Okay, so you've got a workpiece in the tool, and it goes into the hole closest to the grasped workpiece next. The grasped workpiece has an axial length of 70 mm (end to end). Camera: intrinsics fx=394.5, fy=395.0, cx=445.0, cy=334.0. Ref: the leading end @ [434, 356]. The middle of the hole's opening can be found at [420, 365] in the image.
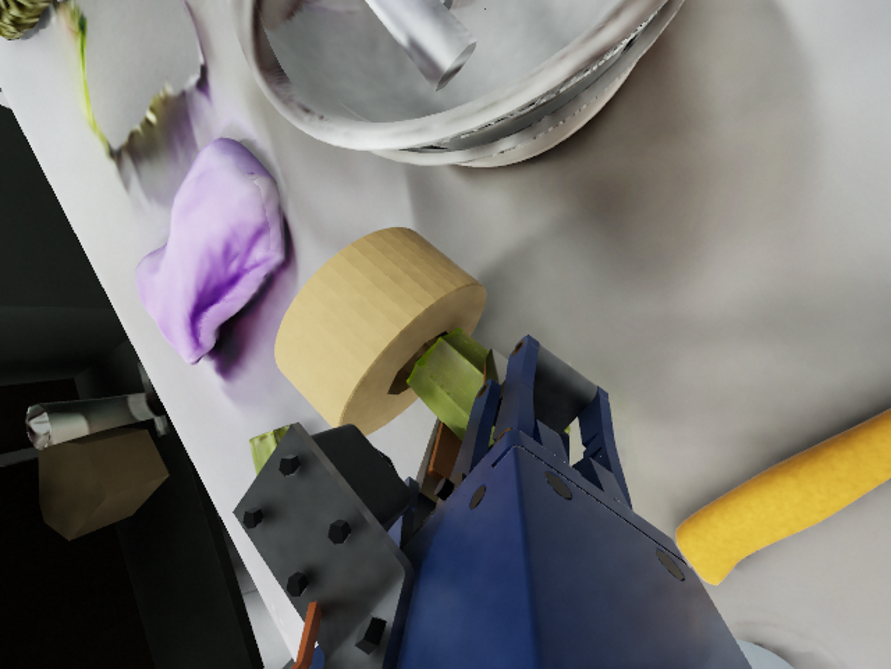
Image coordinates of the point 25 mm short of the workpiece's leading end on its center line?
[470, 390]
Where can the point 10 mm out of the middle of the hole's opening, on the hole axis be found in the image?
[434, 378]
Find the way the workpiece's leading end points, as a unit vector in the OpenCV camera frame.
[-0.70, -0.64, 0.32]
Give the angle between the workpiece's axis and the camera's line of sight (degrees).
72°
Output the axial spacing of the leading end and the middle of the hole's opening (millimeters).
1.6 mm
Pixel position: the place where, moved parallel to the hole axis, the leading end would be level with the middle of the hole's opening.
[432, 354]
